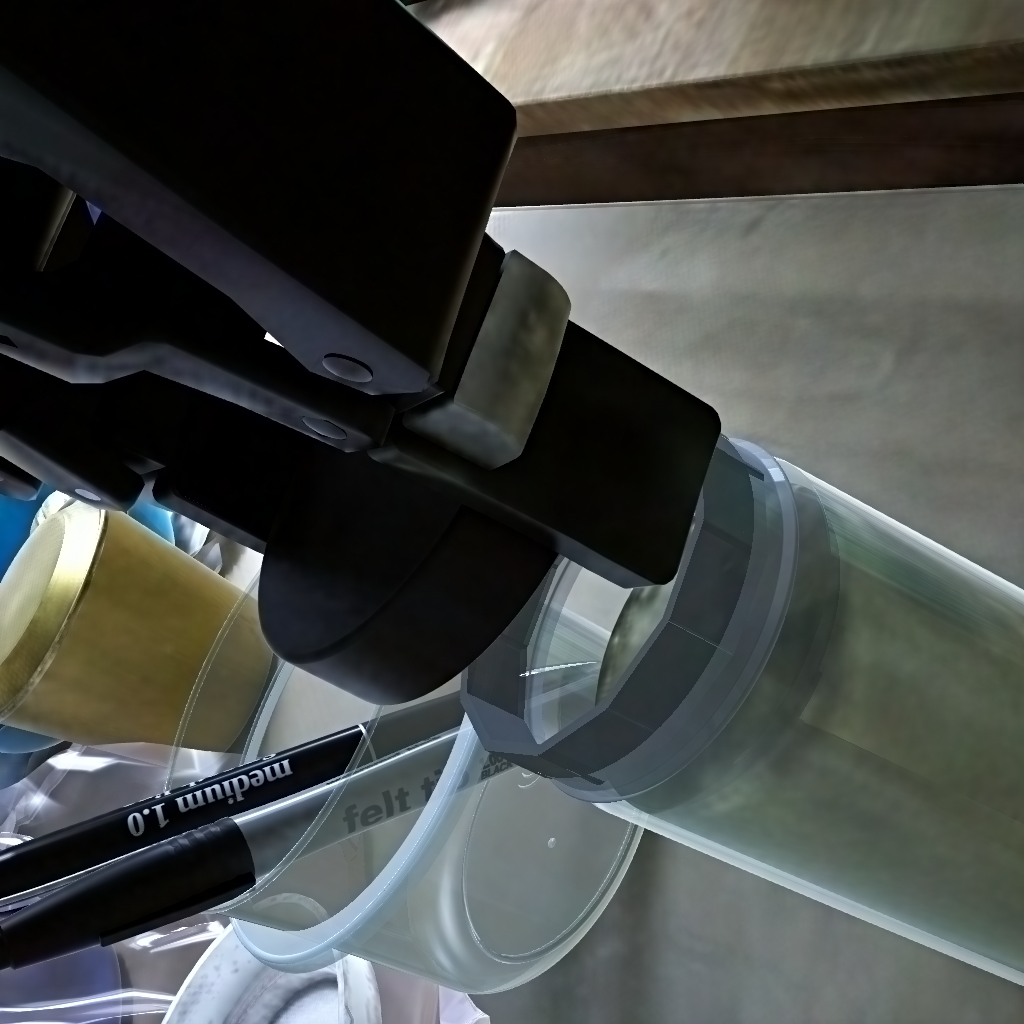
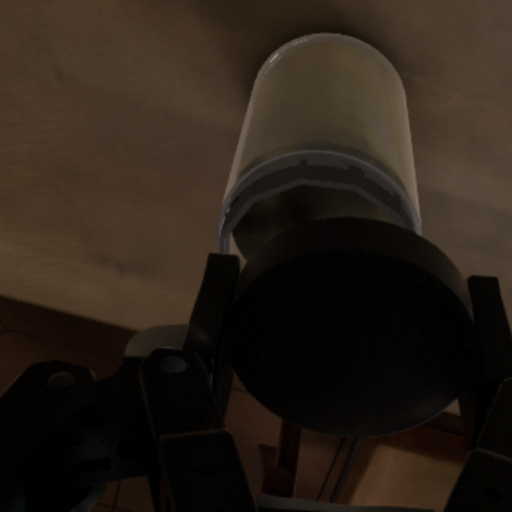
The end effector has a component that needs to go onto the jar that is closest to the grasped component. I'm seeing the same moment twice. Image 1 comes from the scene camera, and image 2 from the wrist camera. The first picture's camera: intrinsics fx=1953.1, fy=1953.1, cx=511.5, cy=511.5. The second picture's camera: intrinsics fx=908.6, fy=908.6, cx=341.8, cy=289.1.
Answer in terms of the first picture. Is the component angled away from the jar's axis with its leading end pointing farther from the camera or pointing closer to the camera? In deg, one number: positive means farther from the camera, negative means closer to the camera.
-1
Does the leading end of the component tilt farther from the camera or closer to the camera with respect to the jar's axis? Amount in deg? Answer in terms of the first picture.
1° closer
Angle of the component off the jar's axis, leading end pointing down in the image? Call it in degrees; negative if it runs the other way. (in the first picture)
2
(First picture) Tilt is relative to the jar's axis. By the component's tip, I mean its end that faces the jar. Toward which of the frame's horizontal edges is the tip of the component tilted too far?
Toward the bottom edge
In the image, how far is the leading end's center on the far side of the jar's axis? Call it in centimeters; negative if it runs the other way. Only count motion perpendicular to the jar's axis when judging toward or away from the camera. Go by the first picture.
0.93
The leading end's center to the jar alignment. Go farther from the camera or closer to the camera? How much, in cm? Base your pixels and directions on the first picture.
0.93 cm closer
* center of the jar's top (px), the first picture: [575, 574]
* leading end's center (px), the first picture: [470, 513]
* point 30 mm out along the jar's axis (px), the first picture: [365, 464]
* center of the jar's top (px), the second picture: [317, 270]
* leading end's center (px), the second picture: [352, 314]
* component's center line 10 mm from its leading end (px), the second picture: [351, 344]
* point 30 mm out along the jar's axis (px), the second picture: [308, 350]
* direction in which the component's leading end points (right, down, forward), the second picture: [0.03, -0.59, 0.80]
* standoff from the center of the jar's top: 1.14 cm
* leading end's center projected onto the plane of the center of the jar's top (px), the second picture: [353, 285]
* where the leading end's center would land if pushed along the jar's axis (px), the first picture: [544, 552]
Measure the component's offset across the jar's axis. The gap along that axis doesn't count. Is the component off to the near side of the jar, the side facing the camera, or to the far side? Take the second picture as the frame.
far
